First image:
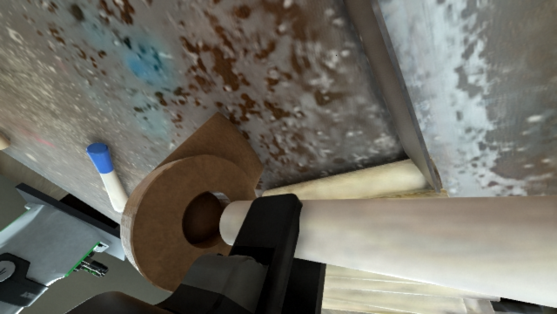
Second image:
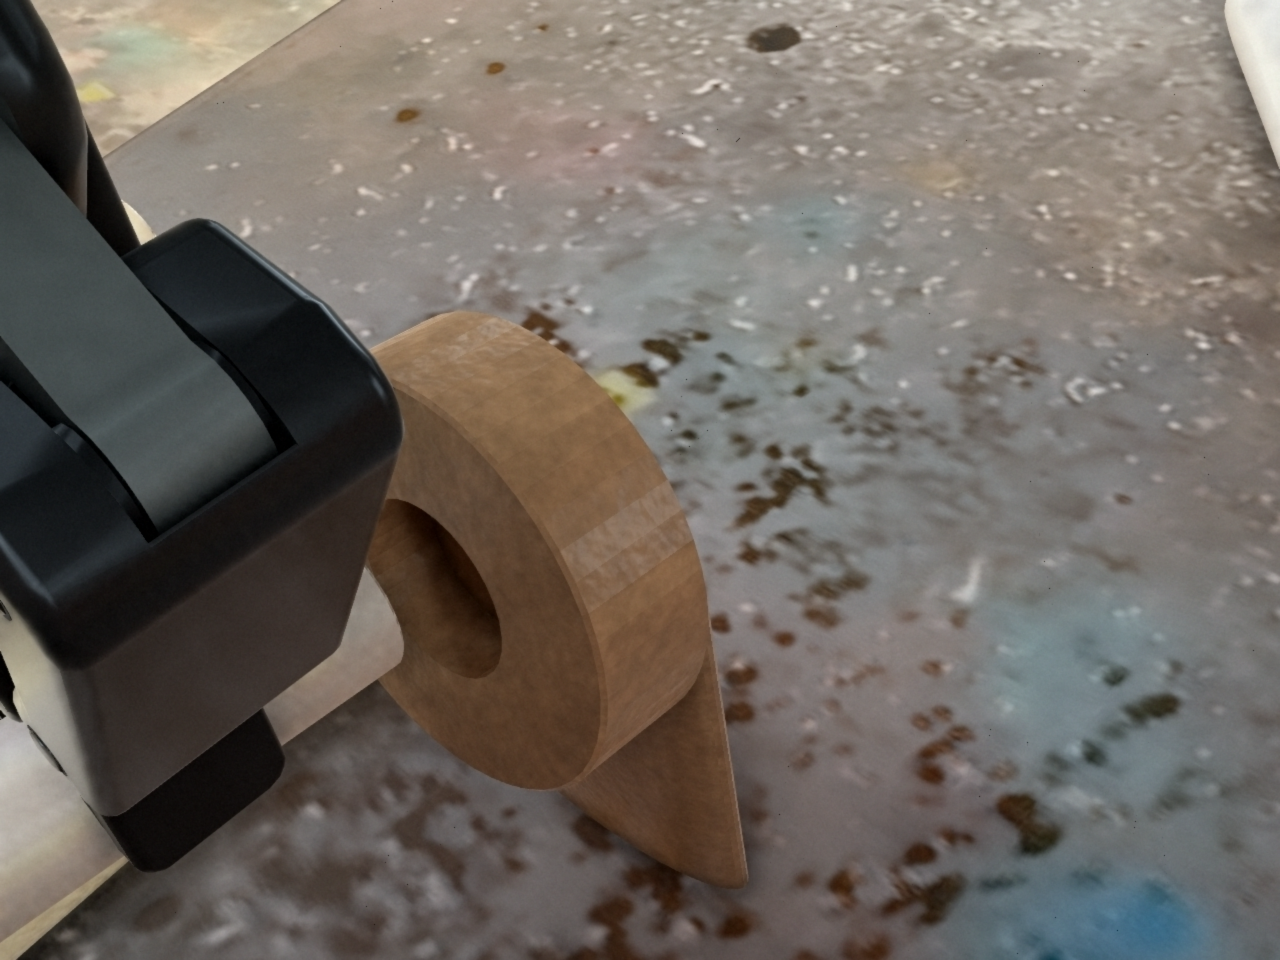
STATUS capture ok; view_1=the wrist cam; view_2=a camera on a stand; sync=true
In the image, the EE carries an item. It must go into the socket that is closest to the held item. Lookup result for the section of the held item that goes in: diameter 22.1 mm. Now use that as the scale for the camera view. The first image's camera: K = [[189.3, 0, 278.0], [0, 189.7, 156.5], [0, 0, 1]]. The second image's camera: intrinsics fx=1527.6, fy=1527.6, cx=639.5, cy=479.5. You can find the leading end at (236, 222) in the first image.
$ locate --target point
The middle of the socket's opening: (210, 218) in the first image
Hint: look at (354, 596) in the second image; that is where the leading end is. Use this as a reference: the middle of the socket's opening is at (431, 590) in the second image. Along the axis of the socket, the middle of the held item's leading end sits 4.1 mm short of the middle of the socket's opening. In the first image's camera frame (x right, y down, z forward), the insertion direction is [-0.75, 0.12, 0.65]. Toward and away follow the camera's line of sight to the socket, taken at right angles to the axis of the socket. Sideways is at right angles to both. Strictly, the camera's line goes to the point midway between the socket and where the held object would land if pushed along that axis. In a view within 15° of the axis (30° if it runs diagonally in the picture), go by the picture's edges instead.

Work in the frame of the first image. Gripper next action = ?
Swing the item's tail end 3° toward the bottom of the picture and 4° to the near side, pivoting on its leading end. Shift the item 13.0 mm to the near side. Then push it straight in.
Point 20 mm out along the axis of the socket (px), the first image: (234, 222)
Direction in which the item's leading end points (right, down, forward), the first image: [-0.80, 0.14, 0.58]
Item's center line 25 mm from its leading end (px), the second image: (198, 698)
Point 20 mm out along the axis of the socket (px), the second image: (309, 668)
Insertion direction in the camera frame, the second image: [0.68, -0.45, 0.58]
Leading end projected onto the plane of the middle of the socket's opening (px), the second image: (378, 581)
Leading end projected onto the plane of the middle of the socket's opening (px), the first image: (232, 221)
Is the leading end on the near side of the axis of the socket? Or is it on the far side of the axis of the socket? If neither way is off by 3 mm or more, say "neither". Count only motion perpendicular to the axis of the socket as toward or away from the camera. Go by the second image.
Far side
